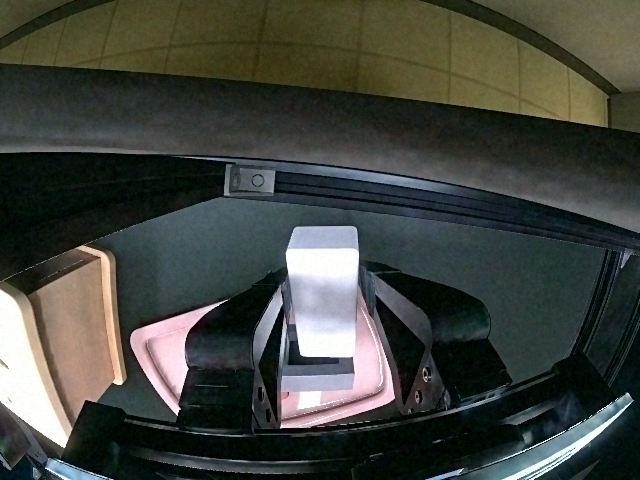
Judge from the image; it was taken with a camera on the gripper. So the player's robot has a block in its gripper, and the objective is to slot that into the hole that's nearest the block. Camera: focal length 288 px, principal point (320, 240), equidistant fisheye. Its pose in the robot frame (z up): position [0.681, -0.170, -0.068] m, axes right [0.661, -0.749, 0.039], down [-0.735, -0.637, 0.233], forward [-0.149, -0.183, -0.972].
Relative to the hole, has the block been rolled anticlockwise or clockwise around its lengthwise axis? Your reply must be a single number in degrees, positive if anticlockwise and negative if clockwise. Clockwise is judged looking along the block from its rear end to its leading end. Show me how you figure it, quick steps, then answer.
Across its leading end, its midline runs from (302, 341) to (354, 342)
Matched to the hole, that would run from (302, 343) to (353, 340)
So it's rolled about 5° clockwise
Answer: -5

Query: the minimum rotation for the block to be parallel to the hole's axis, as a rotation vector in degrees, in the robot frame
[5, -5, 0]

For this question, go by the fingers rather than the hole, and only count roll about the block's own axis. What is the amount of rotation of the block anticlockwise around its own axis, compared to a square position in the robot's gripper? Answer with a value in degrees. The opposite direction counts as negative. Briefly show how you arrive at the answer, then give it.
Across its leading end, its midline runs from (302, 341) to (354, 342)
Square in the fingers, that would run from (302, 344) to (353, 339)
So it's rolled about 8° clockwise
Answer: -8

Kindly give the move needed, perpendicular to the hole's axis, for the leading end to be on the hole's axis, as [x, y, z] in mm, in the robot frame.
[-6.9, 7.0, 0.0]

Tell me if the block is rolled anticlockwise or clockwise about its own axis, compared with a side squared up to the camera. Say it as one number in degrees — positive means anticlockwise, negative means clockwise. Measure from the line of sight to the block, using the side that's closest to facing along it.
-5

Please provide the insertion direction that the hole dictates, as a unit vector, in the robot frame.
[-0.65, -0.65, -0.39]

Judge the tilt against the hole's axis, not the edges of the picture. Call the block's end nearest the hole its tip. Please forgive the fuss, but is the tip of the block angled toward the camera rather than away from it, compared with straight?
Yes

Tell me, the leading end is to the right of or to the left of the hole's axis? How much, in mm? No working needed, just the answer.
right, 9.8 mm

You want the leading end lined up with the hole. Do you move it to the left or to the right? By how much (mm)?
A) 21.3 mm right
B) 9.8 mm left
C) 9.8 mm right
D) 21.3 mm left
B

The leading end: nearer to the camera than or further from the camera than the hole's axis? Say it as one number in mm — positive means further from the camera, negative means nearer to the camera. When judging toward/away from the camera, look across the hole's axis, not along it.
0.0
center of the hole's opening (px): (312, 347)
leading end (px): (328, 342)
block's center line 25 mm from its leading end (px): (327, 313)
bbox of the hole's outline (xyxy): [285, 330, 340, 365]
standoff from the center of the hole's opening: 4.5 mm
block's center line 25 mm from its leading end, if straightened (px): (327, 317)
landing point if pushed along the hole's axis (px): (328, 346)
